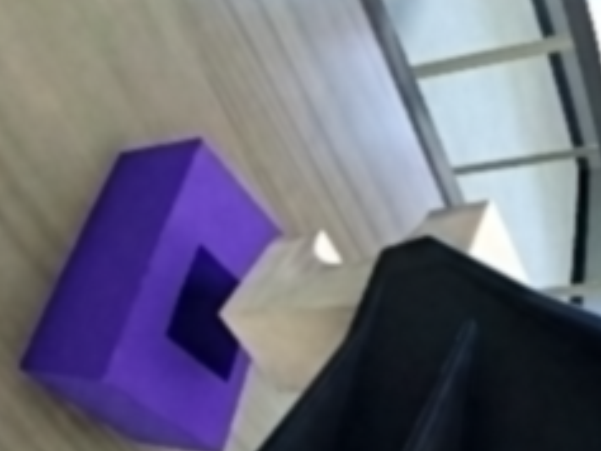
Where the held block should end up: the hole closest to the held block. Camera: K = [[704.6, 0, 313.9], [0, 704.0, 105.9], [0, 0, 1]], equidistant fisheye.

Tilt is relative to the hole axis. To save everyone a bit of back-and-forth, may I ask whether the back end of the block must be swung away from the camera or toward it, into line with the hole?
Away
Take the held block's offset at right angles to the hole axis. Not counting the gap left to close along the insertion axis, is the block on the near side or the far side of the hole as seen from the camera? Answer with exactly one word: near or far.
near
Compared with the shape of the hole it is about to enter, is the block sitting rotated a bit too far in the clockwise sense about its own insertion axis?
Yes
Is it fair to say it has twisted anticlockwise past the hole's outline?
No
